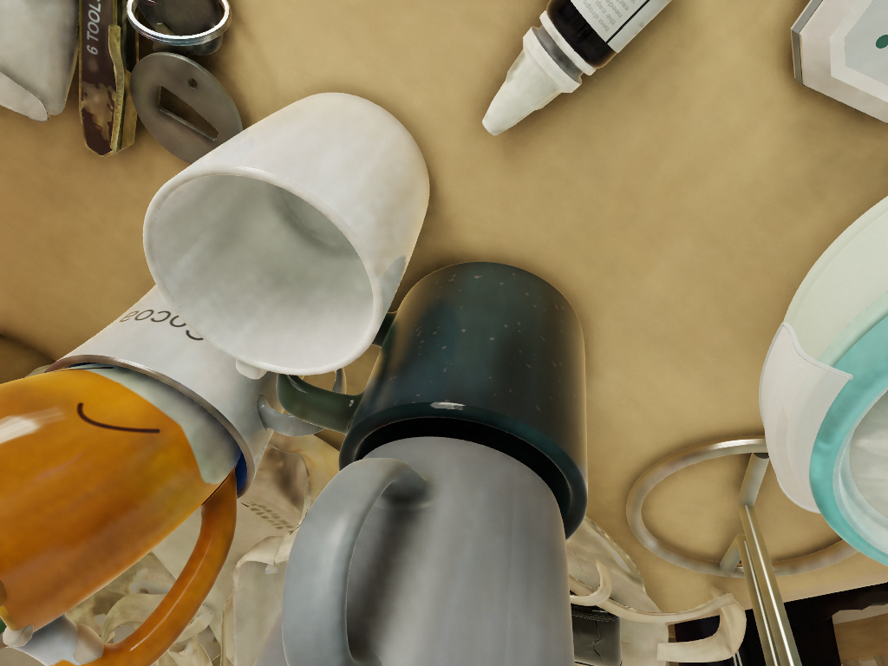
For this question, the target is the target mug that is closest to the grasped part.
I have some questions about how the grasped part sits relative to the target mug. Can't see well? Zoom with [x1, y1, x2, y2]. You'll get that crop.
[230, 166, 730, 666]
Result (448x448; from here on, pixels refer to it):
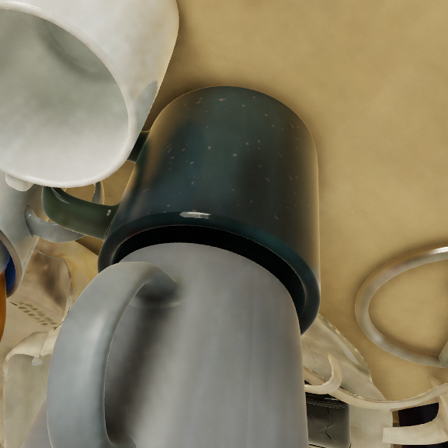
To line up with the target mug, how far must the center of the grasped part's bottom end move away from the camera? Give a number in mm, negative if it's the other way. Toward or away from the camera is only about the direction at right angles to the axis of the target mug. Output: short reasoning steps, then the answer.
Leading end at [200, 303], target mug at [203, 296]
Gap along the axis ≈ 7.0 mm
Pushed straight in, it lands at [203, 288]
Its miss has a component of 7.5 px nearer to the camera
Scale that way ≈ 1.38 px/mm
Offset = 7.5 / 1.38 = 5.4 mm
Final answer: 5.4
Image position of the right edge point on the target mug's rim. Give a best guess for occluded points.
[305, 319]
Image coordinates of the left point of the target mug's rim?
[105, 274]
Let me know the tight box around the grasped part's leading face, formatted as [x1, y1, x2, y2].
[110, 240, 295, 352]
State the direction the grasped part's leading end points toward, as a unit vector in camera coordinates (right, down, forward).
[0.19, -0.62, 0.76]
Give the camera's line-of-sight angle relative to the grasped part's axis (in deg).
58 deg
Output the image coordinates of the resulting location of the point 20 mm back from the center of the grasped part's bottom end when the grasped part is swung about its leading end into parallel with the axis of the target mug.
[190, 350]
